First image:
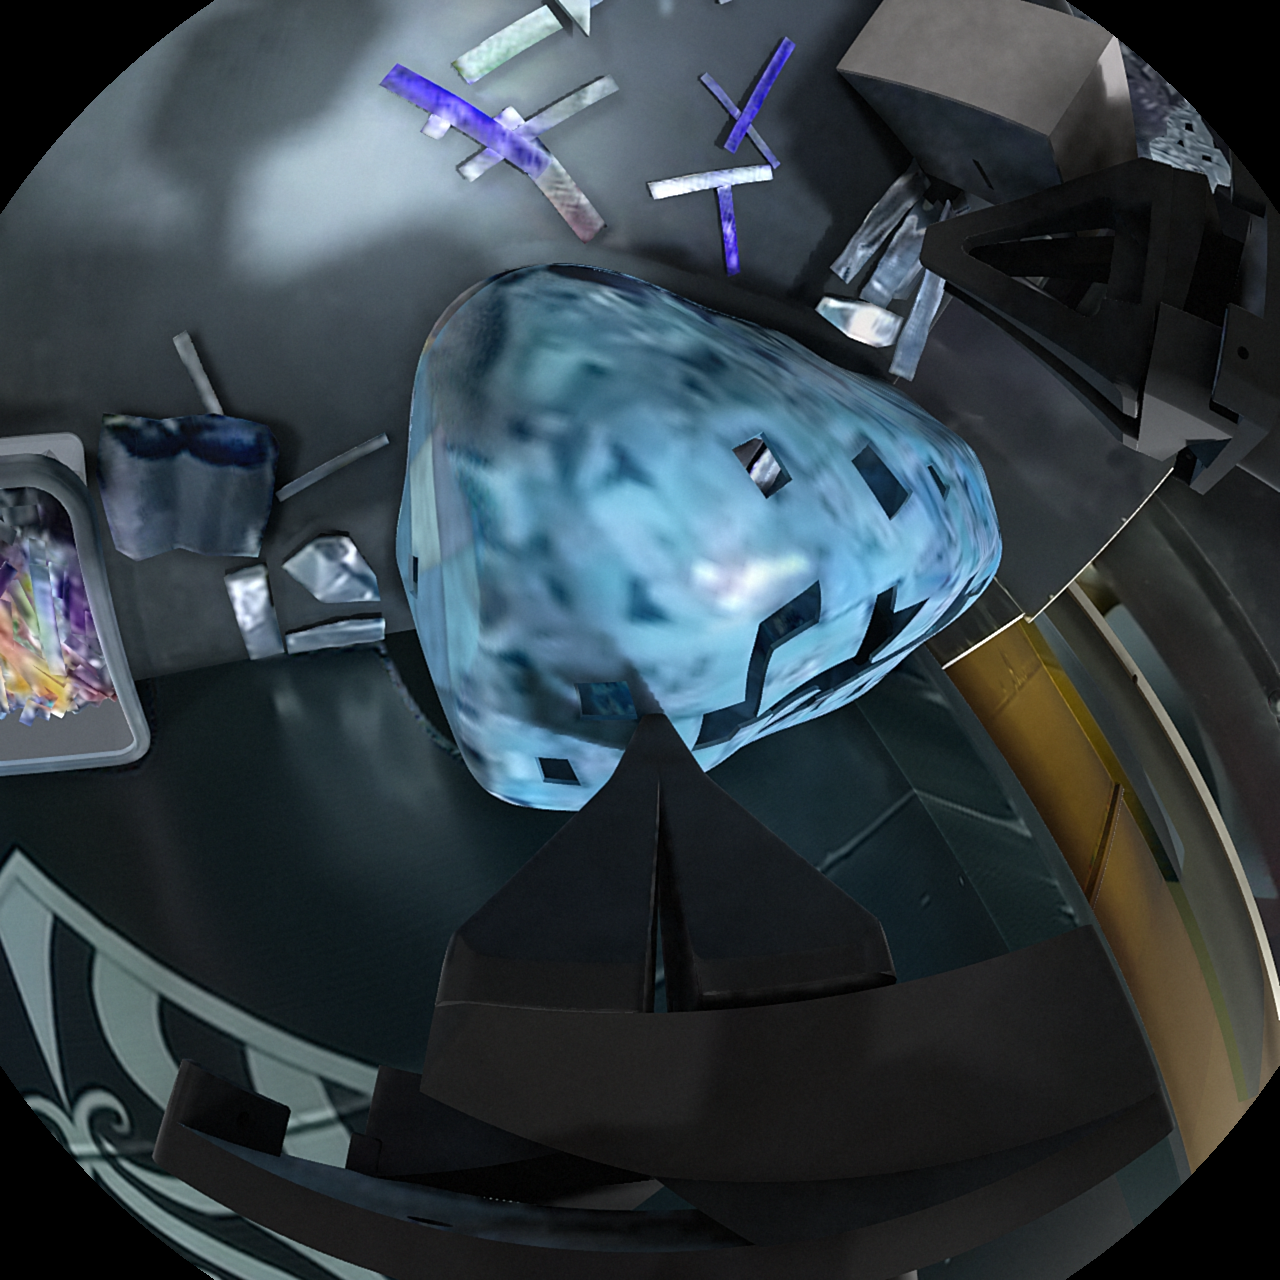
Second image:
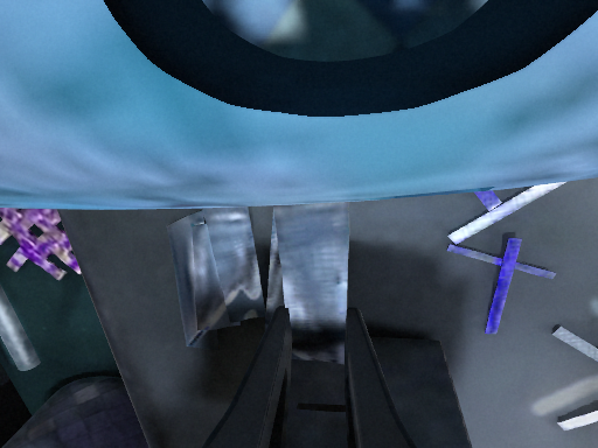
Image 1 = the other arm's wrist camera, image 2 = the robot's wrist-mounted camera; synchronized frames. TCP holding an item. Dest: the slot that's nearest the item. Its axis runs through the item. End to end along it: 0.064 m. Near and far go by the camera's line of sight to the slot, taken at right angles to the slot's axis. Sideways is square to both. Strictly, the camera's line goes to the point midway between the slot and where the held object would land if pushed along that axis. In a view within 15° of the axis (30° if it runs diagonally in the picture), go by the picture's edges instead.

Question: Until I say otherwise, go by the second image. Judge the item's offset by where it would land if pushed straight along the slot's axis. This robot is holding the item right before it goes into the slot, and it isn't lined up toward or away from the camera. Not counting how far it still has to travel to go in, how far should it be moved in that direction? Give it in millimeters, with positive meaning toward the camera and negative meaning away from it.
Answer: +1.8 mm
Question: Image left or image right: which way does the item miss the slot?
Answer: Image left
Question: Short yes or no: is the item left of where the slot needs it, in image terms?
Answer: Yes
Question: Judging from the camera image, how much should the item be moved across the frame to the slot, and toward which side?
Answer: 1.6 mm toward the right
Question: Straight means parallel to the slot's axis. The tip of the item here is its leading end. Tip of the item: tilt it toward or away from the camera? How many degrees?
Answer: Toward, 16.4°
